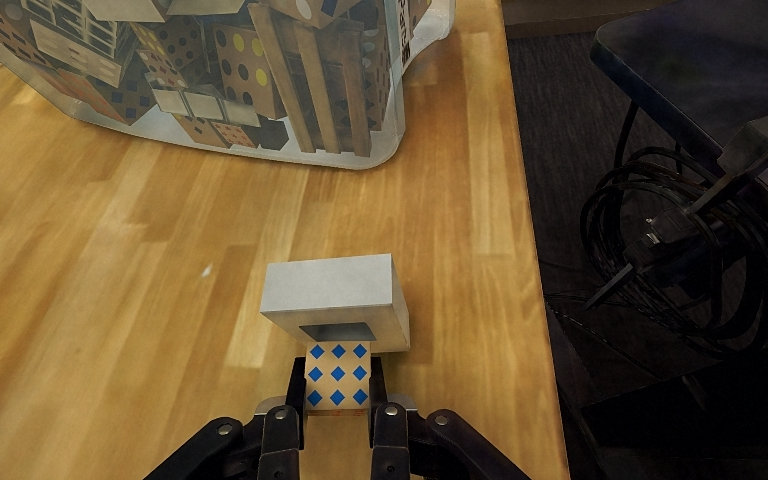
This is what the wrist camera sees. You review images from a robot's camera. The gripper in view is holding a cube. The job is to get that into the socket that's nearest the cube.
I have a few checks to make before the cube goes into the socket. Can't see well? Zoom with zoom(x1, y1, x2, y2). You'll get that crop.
zoom(280, 300, 420, 440)
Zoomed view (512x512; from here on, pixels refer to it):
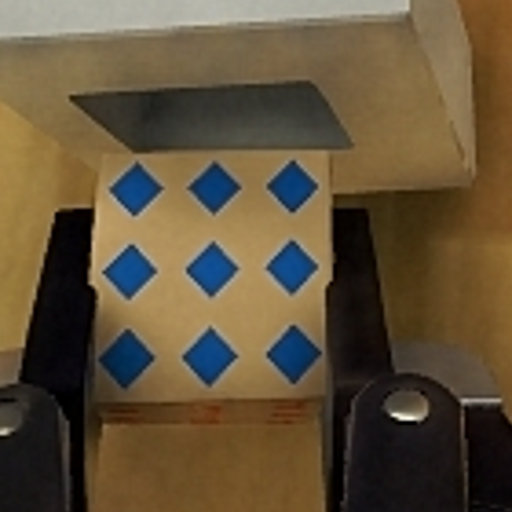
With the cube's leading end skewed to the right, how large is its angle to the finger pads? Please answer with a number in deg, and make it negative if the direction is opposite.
2
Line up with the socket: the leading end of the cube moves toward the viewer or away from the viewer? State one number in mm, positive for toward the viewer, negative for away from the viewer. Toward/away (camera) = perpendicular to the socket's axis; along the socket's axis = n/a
0.1
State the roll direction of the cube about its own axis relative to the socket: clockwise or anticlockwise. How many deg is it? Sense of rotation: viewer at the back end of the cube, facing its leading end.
Clockwise, 14°
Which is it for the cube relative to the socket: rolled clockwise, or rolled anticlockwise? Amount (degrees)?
Clockwise, 14°
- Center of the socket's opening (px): [219, 123]
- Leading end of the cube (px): [218, 172]
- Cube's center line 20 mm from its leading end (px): [210, 326]
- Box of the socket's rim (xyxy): [63, 80, 357, 159]
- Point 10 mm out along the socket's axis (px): [215, 195]
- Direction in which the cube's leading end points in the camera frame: [-0.01, -0.86, 0.50]
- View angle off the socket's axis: 74°
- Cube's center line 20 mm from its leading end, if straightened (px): [210, 326]
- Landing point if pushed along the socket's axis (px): [221, 124]
